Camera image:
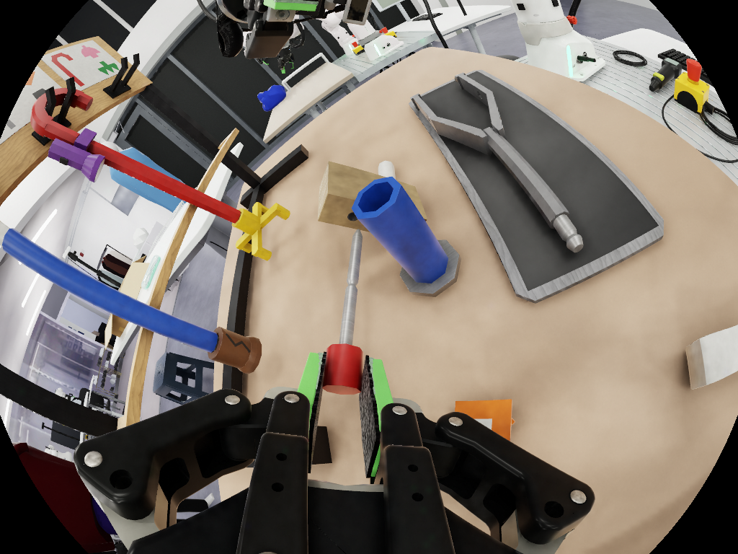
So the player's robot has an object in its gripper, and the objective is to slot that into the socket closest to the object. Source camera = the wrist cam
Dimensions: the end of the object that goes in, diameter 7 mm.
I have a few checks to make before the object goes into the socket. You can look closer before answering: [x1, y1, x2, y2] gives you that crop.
[310, 160, 410, 260]
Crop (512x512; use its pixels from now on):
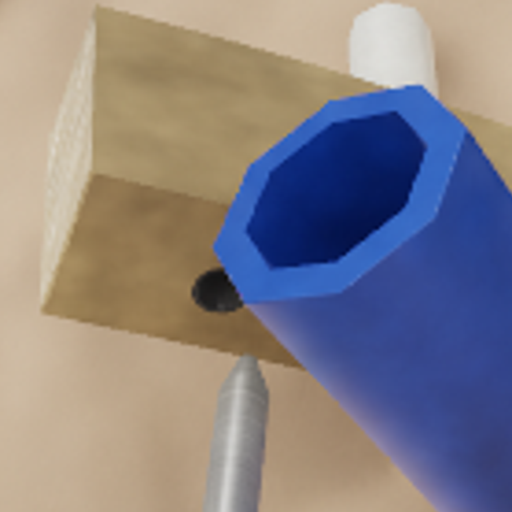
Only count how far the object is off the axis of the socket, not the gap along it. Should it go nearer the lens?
No
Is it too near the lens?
Yes
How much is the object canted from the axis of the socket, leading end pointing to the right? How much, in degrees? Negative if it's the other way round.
9
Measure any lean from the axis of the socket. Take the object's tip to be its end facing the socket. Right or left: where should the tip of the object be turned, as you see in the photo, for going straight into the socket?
left
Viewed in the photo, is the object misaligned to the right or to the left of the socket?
Right
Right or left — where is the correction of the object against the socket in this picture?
Left
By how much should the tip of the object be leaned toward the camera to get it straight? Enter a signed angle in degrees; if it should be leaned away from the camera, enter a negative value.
2°
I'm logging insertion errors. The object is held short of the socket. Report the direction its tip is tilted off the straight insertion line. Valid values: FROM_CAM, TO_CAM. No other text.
FROM_CAM
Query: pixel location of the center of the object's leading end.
[248, 361]
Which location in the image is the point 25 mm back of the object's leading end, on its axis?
[232, 496]
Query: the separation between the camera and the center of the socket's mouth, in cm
20.6 cm
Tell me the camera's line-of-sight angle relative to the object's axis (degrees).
43°
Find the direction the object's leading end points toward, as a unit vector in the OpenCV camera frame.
[0.05, -0.79, 0.61]
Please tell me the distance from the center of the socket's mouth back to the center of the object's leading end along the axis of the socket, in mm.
17.6 mm
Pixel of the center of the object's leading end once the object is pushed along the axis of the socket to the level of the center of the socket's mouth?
[239, 277]
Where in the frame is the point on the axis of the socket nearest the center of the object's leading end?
[229, 374]
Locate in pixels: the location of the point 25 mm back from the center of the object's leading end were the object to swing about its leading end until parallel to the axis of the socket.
[262, 500]
